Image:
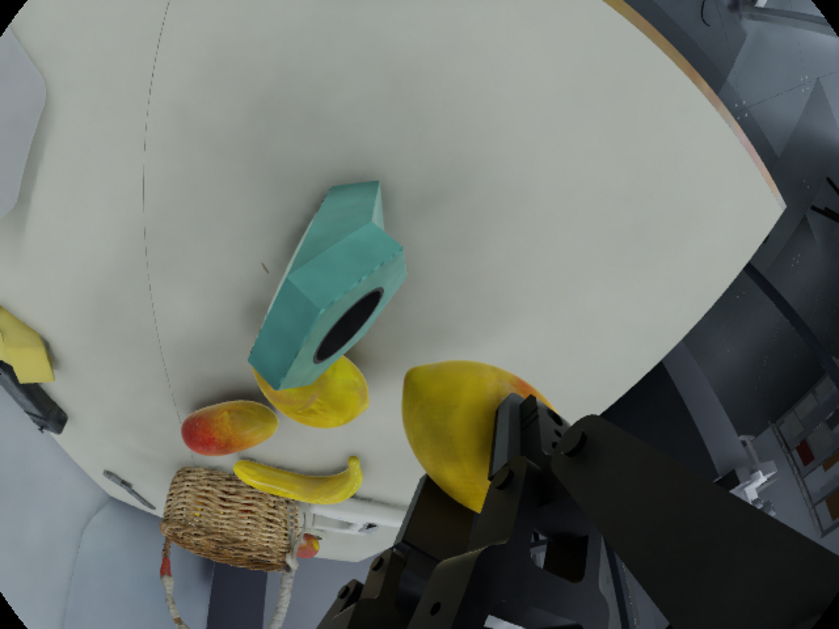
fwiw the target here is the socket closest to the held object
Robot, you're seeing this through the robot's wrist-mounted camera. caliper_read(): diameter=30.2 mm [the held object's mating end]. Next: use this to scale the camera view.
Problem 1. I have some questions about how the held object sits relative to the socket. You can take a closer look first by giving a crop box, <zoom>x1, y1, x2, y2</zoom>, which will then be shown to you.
<zoom>260, 180, 570, 490</zoom>
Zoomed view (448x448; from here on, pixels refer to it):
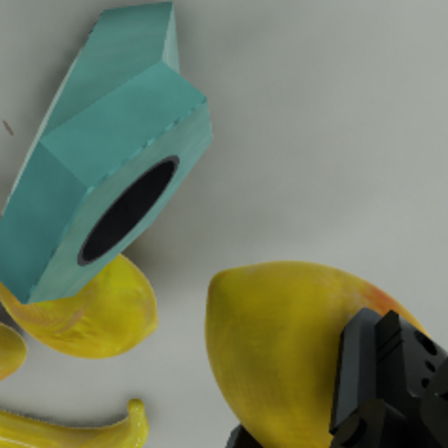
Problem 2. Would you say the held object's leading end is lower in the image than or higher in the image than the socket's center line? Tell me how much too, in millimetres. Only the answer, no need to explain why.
2.2 mm higher
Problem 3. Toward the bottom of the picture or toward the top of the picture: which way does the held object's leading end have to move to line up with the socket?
Down
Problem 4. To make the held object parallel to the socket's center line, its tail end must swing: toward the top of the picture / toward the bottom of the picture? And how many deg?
0 degrees
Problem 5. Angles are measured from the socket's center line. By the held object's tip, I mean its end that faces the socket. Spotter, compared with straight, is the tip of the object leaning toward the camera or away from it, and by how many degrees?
Away from the camera, 9°
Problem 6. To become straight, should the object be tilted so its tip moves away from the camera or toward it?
It should be tilted so its tip moves toward the camera.
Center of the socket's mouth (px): (129, 211)
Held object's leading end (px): (213, 276)
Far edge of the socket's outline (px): (139, 220)
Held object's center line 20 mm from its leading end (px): (271, 326)
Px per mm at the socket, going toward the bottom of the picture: 3.7
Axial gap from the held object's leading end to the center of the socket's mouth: 28.3 mm
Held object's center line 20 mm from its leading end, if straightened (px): (270, 326)
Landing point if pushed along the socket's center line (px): (134, 205)
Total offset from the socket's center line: 2.3 mm
